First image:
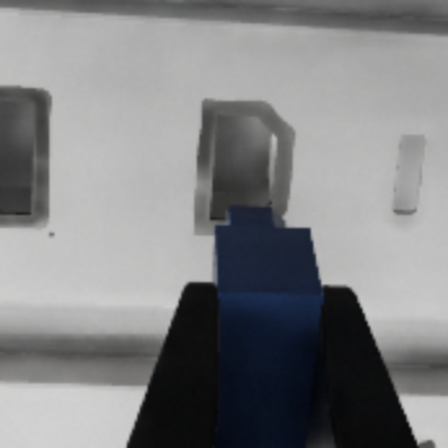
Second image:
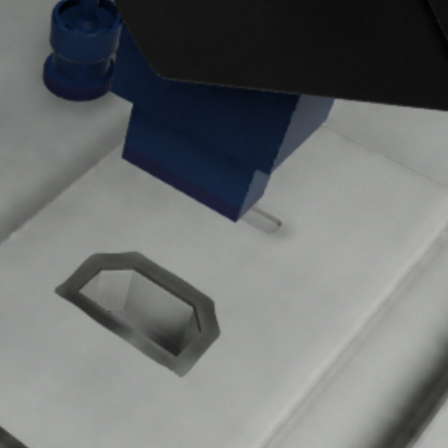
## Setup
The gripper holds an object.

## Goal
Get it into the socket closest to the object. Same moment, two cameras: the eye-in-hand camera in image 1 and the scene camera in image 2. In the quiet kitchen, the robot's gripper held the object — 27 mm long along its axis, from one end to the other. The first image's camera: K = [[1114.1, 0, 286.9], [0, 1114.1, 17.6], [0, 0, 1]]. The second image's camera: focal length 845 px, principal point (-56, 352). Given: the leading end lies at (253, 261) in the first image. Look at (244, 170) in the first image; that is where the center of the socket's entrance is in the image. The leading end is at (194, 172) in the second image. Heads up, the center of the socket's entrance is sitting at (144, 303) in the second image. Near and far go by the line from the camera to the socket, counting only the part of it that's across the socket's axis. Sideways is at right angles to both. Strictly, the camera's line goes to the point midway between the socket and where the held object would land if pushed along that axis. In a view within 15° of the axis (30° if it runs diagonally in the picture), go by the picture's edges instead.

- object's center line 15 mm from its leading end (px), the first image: (259, 320)
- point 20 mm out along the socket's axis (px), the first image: (249, 226)
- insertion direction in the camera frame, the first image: [-0.07, -0.28, 0.96]
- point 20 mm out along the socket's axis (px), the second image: (170, 210)
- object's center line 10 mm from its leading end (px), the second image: (214, 107)
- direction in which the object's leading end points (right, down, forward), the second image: [0.02, 0.57, 0.82]
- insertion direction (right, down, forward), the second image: [0.02, 0.57, 0.82]
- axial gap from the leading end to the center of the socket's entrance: 27 mm
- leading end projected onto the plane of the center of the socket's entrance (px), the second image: (155, 307)
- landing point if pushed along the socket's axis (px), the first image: (245, 179)
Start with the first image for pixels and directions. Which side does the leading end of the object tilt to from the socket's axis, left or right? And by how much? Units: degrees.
left, 0.4°
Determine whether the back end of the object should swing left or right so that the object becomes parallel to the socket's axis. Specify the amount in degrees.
left, 0.4°
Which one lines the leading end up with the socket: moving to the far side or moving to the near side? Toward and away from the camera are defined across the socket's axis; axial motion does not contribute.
near side
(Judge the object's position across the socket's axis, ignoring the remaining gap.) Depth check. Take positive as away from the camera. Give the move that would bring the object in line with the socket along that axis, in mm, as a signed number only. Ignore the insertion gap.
-2
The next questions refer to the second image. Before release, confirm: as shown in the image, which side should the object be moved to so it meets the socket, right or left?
Left
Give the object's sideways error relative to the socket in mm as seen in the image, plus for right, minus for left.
+2 mm
